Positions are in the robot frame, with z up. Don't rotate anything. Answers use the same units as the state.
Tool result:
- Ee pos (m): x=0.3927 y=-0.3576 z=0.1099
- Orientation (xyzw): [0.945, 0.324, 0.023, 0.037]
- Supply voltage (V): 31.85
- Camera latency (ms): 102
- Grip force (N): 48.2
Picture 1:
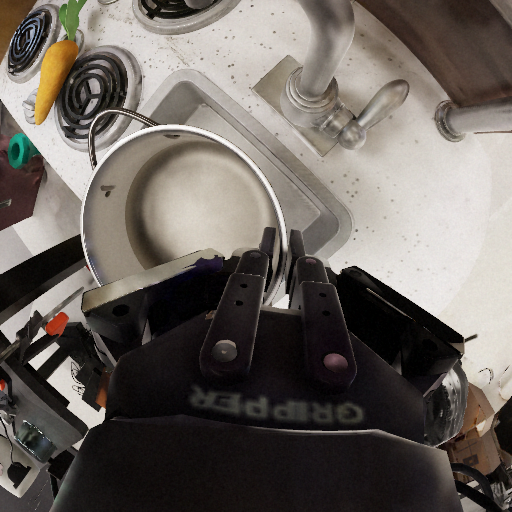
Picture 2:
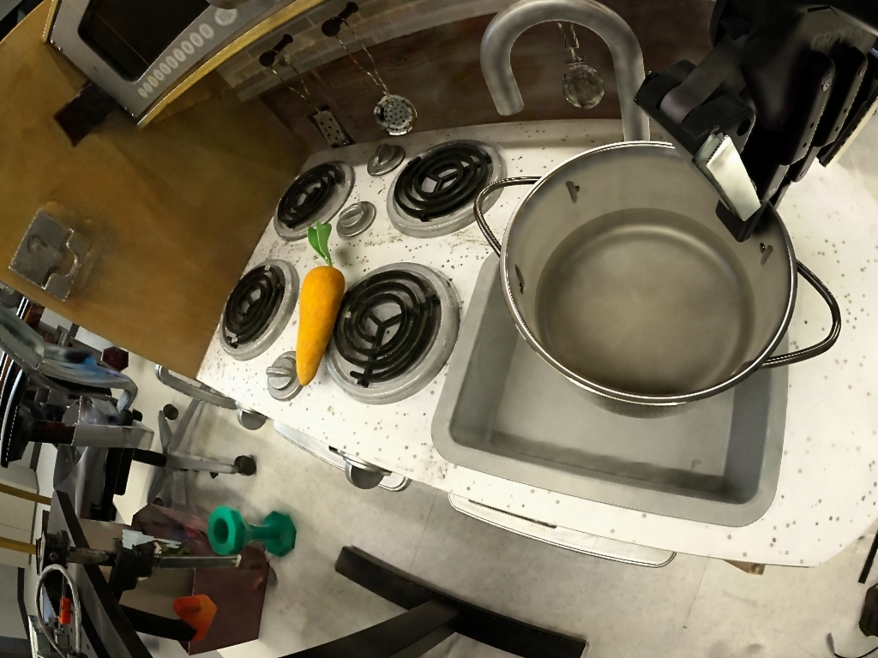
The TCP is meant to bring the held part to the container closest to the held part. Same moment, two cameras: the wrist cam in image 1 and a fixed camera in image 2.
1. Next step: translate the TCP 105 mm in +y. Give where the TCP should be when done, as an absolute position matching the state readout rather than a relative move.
x=0.3927 y=-0.2526 z=0.1099
